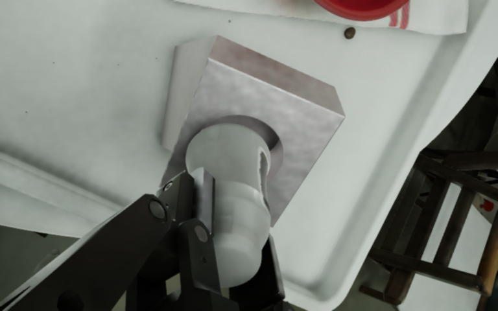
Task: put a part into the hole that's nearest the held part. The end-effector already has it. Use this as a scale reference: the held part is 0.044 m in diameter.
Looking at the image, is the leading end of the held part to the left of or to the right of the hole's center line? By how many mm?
Left, 5.1 mm

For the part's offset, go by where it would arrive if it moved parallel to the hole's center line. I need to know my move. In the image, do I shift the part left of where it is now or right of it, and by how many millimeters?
Right of it, 5.1 mm

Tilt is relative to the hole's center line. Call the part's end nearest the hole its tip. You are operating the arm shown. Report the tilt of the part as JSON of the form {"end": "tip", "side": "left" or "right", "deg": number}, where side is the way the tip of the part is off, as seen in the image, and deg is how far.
{"end": "tip", "side": "left", "deg": 4}

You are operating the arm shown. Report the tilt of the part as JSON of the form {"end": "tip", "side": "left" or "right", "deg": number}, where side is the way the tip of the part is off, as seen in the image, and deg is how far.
{"end": "tip", "side": "left", "deg": 4}
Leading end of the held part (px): (228, 159)
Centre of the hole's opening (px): (238, 154)
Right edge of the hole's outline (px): (282, 161)
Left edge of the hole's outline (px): (194, 148)
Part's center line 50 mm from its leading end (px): (225, 227)
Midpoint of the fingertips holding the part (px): (223, 209)
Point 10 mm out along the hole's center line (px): (237, 165)
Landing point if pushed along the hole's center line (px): (229, 153)
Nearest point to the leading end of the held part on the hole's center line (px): (237, 160)
